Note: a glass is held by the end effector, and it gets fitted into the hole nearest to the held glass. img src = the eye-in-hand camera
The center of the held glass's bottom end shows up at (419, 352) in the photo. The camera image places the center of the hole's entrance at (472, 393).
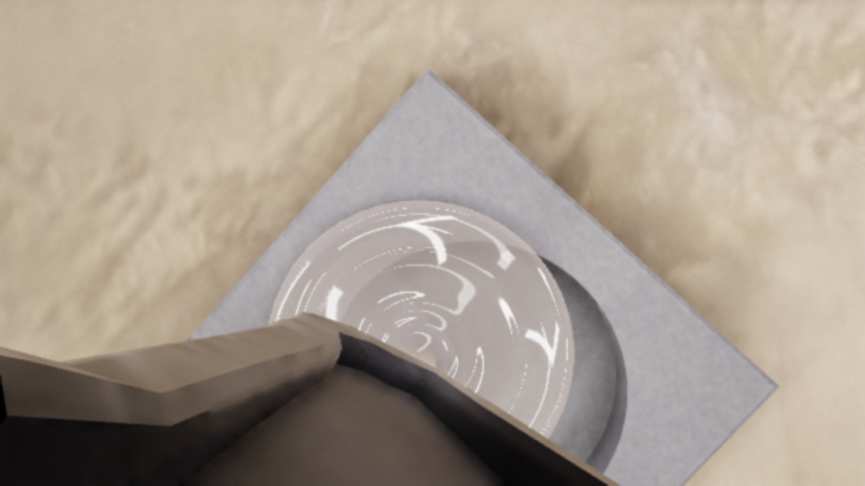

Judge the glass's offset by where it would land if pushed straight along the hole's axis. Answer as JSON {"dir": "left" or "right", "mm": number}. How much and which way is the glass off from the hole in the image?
{"dir": "left", "mm": 12.3}
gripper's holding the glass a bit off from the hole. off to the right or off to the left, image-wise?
to the left
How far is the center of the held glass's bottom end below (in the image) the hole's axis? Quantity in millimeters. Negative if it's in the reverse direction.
-10.3
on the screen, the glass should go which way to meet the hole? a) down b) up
a
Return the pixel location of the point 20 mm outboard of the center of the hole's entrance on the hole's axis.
(473, 416)
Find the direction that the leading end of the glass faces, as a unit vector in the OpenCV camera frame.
[0.06, -0.09, 0.99]
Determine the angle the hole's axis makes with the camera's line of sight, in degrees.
14
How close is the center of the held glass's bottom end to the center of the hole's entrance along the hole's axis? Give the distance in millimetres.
Hard to tell from nearly end-on: about 0 to 13 mm. A look from the side would settle it.
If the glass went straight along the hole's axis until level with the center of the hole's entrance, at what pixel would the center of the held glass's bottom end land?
(420, 349)
